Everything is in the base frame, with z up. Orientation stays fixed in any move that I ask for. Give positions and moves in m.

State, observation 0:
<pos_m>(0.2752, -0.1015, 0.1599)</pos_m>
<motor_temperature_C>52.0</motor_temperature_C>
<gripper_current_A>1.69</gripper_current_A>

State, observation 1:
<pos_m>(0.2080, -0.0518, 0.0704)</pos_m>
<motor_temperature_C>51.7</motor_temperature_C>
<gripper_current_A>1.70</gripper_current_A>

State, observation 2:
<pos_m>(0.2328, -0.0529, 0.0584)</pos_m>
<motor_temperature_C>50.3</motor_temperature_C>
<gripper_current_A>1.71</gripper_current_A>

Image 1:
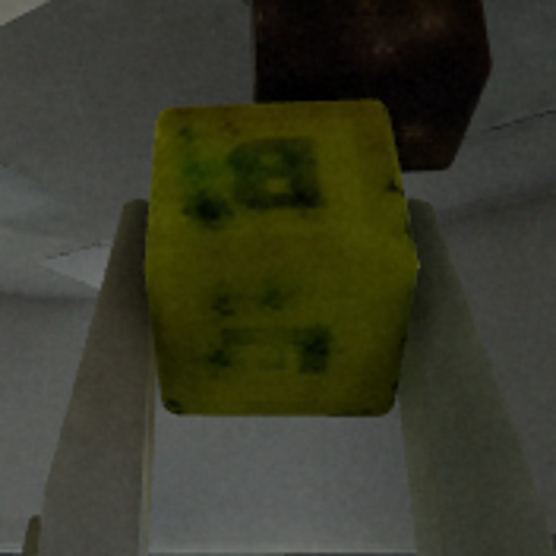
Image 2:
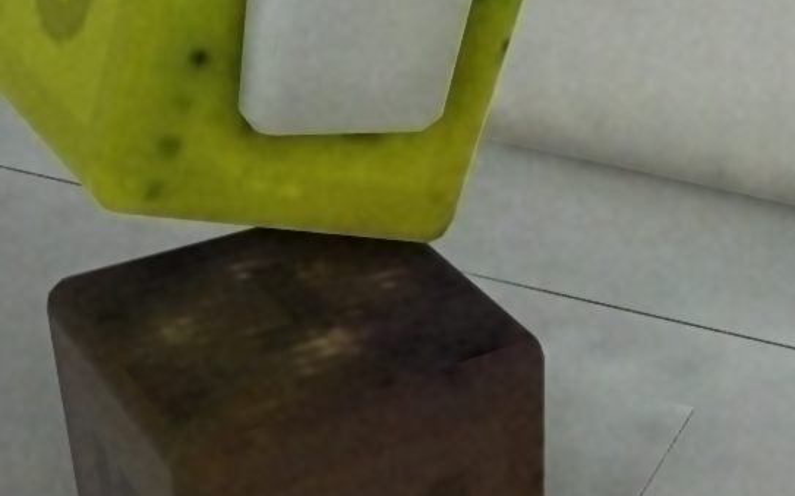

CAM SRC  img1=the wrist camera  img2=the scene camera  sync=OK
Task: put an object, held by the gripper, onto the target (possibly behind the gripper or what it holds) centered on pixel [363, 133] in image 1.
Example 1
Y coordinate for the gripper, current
-0.0529 m
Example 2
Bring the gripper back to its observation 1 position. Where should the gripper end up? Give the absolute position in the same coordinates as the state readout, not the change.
(0.2080, -0.0518, 0.0704)
